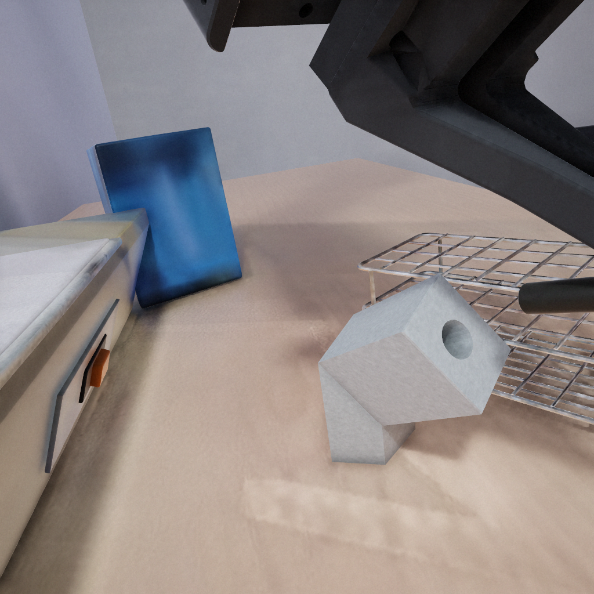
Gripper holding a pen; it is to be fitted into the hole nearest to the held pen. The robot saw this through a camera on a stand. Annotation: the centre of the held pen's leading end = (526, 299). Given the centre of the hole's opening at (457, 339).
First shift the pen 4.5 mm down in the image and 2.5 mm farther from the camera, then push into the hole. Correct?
No. Swing the pen's back end 13.6° up in the image and 2.4° closer to the camera, pivoting on its leading end. Then make that move, and slide it straight in.
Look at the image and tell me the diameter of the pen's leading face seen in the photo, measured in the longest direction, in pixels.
32 px
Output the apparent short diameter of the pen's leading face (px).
19 px
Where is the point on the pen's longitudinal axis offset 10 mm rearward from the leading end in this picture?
(568, 295)
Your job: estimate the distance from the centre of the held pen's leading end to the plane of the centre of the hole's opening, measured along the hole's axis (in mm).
27.1 mm
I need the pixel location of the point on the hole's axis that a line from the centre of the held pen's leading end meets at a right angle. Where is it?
(539, 314)
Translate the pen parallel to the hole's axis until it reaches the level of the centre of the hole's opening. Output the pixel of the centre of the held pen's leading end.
(446, 326)
